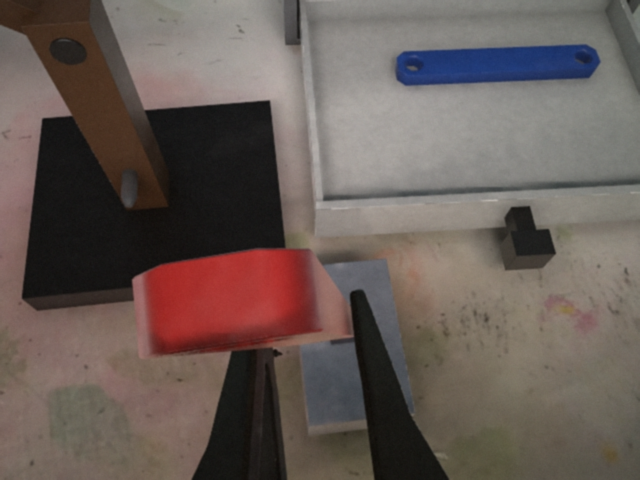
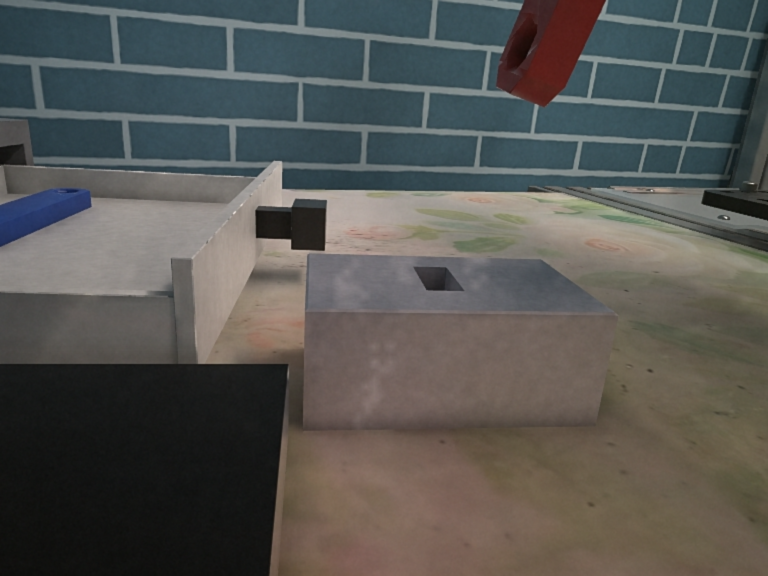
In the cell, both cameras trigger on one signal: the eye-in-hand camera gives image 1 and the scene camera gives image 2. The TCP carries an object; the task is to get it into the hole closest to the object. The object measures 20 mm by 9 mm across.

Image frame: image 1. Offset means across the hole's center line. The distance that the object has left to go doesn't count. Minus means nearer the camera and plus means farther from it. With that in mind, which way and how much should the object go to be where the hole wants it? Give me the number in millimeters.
+15 mm
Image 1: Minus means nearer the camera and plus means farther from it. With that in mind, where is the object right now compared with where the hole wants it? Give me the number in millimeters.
-15 mm
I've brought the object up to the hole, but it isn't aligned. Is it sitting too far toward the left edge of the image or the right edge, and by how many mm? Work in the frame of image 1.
The left edge, 9 mm
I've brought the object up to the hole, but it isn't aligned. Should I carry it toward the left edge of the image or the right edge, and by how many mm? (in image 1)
The right edge, 9 mm
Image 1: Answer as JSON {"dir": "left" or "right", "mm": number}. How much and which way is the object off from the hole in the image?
{"dir": "left", "mm": 9}
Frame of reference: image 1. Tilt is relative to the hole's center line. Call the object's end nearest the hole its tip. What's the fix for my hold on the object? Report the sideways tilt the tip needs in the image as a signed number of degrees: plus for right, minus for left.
-3°
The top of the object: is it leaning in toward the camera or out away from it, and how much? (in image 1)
In toward the camera, 17 degrees
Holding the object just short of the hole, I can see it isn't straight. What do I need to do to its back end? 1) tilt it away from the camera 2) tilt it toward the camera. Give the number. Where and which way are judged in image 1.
1
